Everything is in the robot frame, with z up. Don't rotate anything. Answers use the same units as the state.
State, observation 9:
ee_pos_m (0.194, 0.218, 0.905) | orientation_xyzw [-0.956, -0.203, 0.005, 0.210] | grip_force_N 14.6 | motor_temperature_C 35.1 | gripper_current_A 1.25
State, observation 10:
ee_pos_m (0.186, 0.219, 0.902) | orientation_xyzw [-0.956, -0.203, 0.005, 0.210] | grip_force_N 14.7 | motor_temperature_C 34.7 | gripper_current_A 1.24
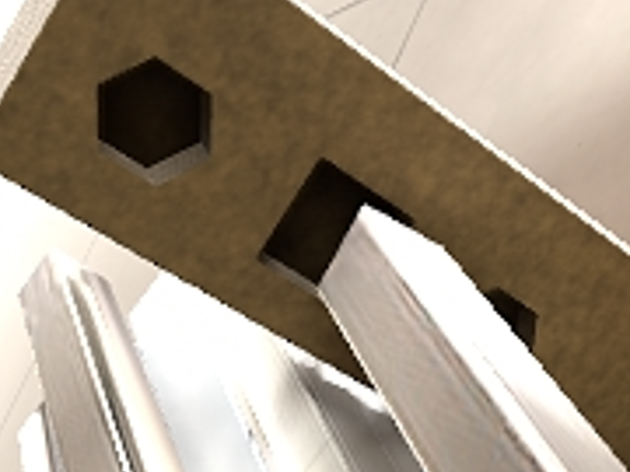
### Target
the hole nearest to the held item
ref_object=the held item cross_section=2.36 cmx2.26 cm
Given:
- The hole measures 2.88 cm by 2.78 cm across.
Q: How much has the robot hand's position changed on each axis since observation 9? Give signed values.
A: (-0.008, 0.001, -0.003)
